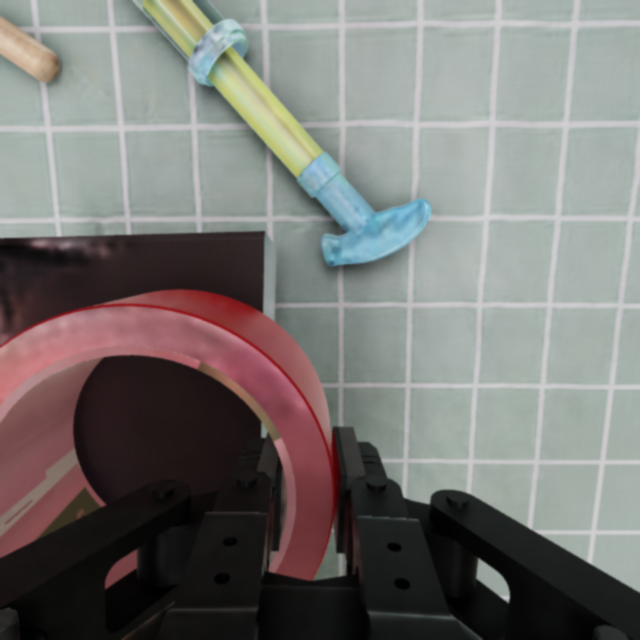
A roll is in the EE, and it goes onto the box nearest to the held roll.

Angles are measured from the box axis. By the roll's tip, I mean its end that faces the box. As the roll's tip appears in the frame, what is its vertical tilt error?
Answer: Tip tilted down
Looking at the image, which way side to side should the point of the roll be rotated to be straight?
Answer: Right
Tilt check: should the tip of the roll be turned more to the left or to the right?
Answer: right
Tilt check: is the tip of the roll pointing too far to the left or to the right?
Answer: left
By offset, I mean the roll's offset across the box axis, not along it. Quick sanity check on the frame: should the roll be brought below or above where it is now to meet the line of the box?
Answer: Above
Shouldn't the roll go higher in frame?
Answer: Yes
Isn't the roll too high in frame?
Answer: No
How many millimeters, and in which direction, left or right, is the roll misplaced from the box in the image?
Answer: 21 mm, right
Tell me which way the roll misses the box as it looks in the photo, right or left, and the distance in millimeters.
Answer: Right, 21 millimeters
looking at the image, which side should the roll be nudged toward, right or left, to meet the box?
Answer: left
